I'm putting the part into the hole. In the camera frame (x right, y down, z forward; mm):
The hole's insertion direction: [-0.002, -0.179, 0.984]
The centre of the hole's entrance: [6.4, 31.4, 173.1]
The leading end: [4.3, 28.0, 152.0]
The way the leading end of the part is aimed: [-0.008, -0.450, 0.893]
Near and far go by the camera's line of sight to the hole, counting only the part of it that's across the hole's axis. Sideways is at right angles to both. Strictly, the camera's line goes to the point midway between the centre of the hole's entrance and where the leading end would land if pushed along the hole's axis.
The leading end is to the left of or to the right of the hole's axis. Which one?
left
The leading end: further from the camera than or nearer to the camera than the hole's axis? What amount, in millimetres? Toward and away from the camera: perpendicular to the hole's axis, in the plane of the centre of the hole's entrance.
nearer, 7.3 mm
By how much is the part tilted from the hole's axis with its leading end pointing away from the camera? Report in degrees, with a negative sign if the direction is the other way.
-16
